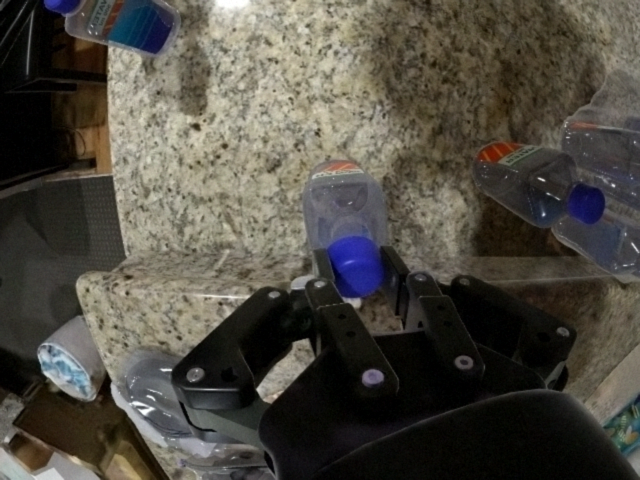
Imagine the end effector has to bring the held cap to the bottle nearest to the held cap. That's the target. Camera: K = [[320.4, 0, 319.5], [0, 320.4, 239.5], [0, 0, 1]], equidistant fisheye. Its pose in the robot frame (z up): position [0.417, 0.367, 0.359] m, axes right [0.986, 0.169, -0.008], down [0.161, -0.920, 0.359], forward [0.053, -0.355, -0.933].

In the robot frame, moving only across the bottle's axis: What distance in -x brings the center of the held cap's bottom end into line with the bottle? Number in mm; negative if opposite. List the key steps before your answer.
Move right ≈ 2.2 mm, along [0.92, 0.39, 0.00]
Move away from the camera ≈ 2.6 mm, along [0.39, -0.92, 0.00]
x: 2.2 × 0.92 + 2.6 × 0.39 = 3.0 mm
Answer: -3.0

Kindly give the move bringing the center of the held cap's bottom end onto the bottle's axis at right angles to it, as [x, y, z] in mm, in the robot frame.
[3.1, -1.5, 0.0]

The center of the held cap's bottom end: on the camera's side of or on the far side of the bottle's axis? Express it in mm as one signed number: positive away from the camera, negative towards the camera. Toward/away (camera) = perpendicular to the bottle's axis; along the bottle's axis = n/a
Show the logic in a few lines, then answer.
Leading end at [351, 257], bottle at [352, 241]
Gap along the axis ≈ 28.1 mm
Pushed straight on, it lands at [347, 238]
Its miss has a component of 3.9 px towards the camera
Scale that way ≈ 1.49 px/mm
Offset = 3.9 / 1.49 = 2.6 mm
Answer: -2.6

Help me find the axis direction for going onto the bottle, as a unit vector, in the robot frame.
[0.00, 0.00, -1.00]

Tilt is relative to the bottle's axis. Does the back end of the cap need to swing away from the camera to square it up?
No

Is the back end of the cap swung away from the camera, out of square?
Yes

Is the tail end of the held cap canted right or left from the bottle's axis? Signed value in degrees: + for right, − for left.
0
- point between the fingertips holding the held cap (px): [351, 263]
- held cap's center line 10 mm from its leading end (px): [354, 270]
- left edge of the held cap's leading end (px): [323, 263]
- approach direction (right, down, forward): [0.01, -0.36, 0.93]
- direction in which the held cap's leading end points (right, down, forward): [-0.08, -0.66, 0.75]
